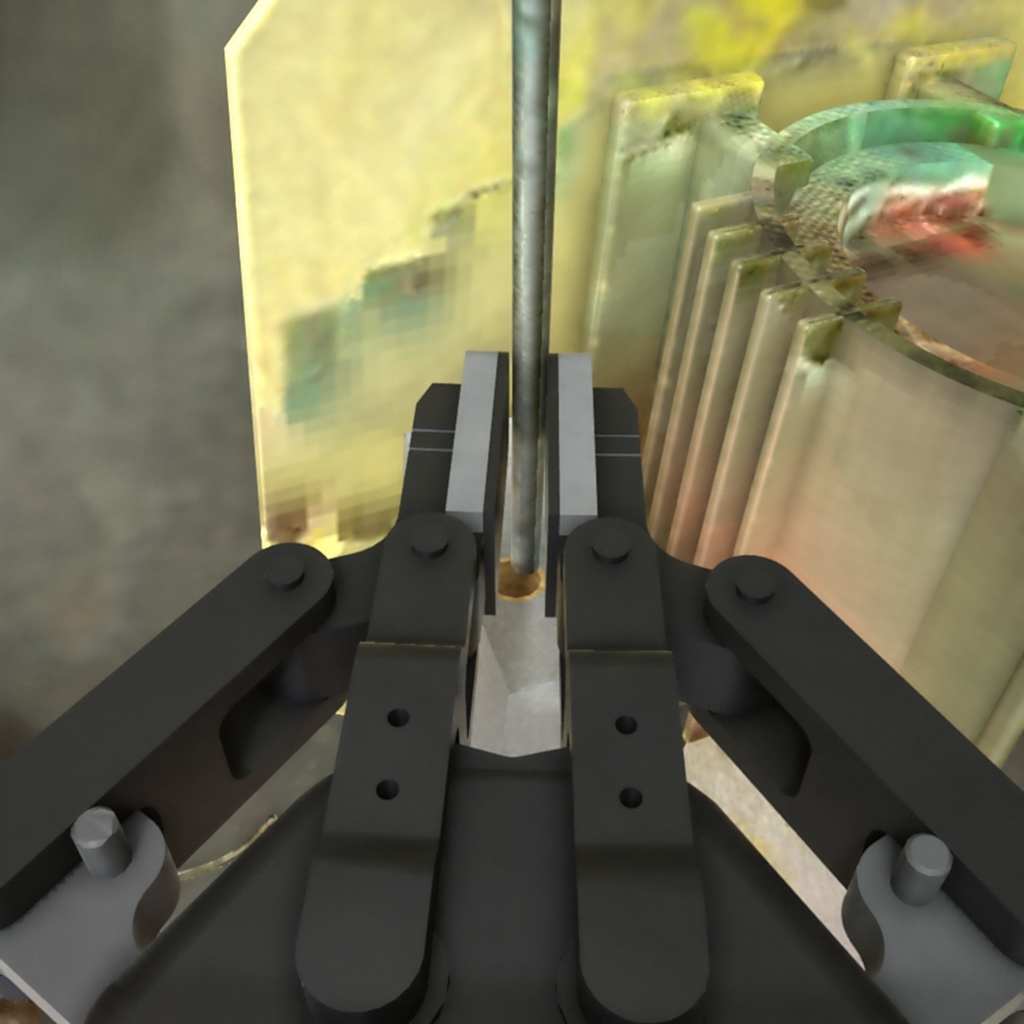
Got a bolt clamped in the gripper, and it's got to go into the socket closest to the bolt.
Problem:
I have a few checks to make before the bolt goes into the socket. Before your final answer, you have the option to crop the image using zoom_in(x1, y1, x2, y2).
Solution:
zoom_in(430, 430, 630, 630)
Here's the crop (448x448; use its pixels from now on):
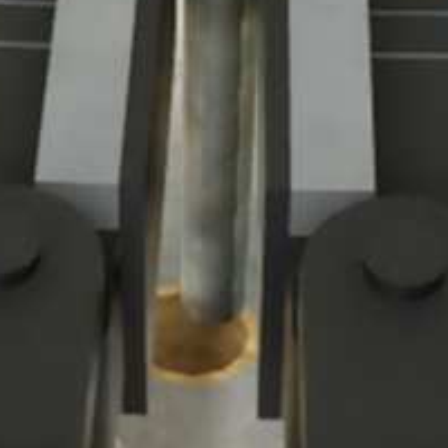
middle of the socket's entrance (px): [189, 333]
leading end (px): [214, 297]
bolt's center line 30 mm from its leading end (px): [218, 93]
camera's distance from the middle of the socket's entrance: 24.0 cm
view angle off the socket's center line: 45°
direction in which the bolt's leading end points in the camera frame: [0.00, 0.57, 0.82]
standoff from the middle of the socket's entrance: 3.0 mm
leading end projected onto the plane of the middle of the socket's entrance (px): [211, 321]
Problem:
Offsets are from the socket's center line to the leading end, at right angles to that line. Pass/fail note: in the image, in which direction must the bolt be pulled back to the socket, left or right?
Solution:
Left
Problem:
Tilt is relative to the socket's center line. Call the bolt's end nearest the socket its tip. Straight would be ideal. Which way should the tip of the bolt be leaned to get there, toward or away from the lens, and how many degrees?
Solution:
Toward the lens, 14°
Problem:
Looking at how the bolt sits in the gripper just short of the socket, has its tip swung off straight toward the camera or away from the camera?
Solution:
Its tip has swung 14° away from the camera.
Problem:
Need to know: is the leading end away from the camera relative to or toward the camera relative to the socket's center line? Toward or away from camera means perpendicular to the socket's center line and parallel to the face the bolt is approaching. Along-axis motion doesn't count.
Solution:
away
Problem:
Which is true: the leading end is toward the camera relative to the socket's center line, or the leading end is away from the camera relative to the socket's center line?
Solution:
away
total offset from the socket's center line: 2.5 mm
